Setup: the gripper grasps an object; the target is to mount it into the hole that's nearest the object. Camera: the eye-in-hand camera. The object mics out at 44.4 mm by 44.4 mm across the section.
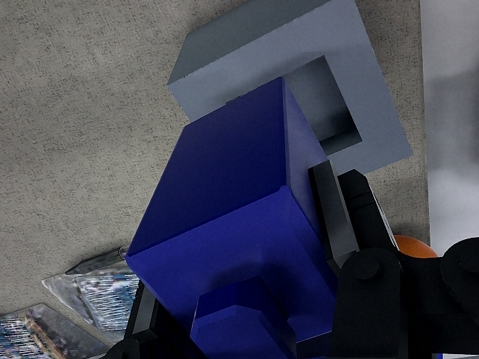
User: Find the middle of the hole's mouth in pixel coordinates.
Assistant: (295, 122)
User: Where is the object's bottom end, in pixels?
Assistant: (258, 147)
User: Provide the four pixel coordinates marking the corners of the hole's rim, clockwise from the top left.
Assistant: (224, 102), (324, 54), (363, 141), (271, 179)
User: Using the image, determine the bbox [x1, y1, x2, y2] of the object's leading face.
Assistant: [182, 74, 333, 209]
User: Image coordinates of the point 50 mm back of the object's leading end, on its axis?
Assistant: (253, 222)
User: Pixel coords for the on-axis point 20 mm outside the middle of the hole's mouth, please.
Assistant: (299, 144)
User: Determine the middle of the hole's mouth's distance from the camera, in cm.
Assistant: 20.8 cm
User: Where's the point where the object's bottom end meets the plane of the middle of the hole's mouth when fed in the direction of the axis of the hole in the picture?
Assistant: (258, 108)
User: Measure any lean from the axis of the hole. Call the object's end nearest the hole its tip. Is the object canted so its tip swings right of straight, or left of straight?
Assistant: Right
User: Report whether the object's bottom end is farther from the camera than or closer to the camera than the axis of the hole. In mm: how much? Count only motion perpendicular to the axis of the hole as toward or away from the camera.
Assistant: Closer, 9.3 mm
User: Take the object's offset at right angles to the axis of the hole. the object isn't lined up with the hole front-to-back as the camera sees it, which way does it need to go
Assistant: back, away from the camera
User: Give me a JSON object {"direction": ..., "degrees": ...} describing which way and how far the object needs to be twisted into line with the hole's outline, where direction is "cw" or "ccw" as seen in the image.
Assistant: {"direction": "cw", "degrees": 2}
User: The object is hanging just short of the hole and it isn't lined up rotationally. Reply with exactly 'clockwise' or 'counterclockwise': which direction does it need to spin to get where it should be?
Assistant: clockwise
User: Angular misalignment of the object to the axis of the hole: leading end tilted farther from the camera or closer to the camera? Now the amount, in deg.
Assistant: Farther, 6°
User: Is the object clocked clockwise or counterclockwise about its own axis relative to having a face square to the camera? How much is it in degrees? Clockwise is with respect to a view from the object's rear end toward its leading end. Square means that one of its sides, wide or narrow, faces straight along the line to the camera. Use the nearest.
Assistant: Counterclockwise, 33°
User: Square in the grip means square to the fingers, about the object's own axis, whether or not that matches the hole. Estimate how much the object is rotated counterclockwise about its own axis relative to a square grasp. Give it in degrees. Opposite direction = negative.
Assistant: 0
